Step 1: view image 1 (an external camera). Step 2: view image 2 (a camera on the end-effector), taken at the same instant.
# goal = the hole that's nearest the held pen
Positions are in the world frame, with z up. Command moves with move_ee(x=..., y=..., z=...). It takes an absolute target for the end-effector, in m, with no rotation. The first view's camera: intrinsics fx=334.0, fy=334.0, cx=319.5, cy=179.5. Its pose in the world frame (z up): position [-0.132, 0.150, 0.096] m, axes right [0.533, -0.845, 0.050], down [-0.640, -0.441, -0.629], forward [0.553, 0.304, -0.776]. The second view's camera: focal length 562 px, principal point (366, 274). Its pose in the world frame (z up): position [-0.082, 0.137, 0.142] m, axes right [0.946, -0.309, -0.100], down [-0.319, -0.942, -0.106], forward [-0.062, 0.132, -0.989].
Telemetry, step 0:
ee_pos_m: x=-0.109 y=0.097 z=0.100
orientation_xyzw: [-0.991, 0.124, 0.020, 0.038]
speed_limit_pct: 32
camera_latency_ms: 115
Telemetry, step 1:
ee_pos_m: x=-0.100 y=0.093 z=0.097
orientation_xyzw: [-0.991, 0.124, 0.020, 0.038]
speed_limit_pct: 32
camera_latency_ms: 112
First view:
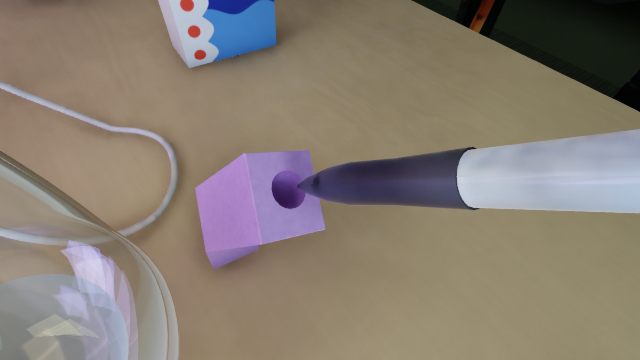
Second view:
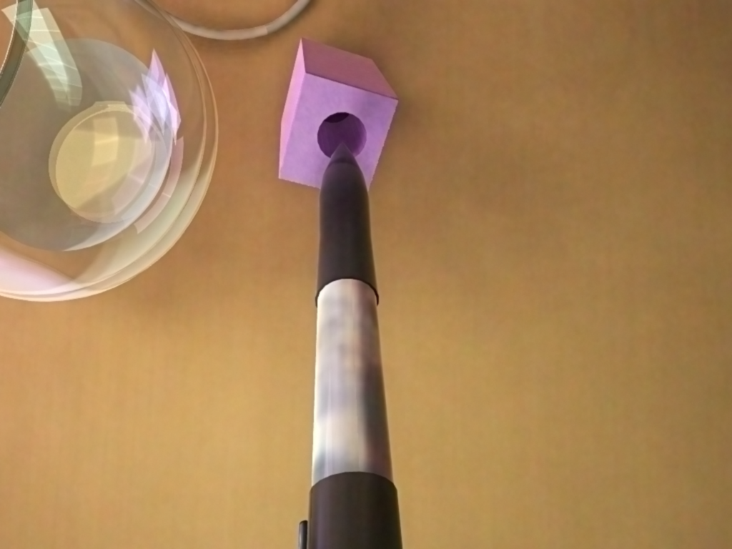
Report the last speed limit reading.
32%
